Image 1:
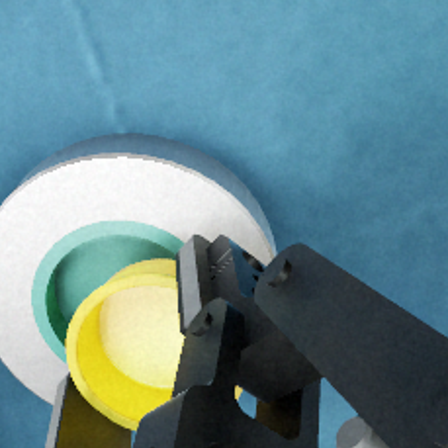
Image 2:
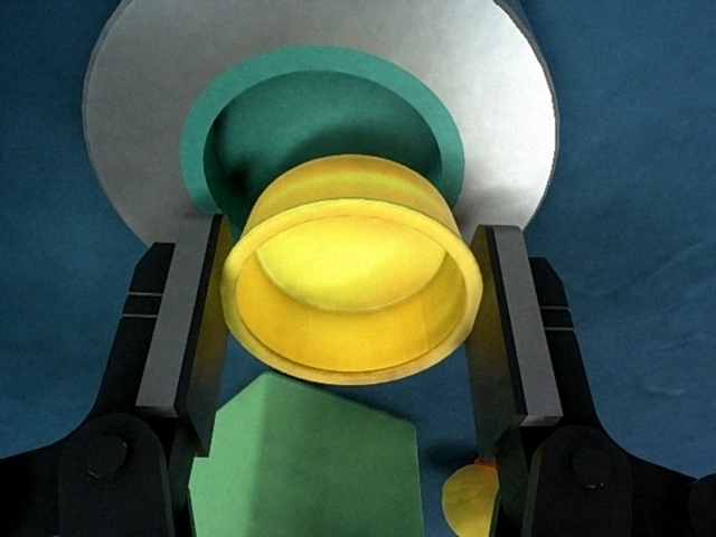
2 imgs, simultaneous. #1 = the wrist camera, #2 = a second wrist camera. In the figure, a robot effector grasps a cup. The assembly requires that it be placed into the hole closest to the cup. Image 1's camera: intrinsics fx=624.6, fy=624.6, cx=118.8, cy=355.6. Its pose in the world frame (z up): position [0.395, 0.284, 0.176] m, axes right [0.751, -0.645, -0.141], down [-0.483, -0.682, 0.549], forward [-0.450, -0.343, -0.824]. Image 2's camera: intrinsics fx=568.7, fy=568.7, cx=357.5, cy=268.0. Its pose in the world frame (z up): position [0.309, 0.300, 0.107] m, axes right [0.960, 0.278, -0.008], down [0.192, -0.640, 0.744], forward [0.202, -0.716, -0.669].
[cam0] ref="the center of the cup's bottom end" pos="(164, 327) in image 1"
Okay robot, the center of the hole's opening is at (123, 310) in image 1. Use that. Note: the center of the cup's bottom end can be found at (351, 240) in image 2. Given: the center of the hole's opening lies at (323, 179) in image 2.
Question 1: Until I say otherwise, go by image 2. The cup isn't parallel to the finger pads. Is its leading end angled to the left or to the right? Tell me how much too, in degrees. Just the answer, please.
Right, 0.2°
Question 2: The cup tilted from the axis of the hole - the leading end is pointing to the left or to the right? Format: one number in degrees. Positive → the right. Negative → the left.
-0.6
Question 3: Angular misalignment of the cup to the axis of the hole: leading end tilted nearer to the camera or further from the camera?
Further
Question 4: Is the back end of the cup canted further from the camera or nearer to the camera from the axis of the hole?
Nearer
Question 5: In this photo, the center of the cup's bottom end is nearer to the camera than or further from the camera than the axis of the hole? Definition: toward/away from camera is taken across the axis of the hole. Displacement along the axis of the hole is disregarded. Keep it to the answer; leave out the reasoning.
Further
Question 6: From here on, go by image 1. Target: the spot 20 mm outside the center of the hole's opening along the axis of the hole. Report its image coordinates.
(113, 347)
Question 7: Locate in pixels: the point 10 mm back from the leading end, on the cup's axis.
(159, 344)
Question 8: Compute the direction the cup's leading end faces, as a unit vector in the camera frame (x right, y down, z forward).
[0.20, -0.49, 0.85]
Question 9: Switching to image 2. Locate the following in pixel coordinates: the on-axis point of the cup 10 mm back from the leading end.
(351, 274)
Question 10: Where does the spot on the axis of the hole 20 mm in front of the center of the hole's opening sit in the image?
(317, 254)
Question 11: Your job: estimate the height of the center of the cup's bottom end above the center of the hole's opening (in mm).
5 mm
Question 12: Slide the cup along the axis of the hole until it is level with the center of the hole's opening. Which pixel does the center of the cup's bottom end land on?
(351, 222)
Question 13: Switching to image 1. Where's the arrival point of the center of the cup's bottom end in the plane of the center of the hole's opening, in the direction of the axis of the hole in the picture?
(166, 318)
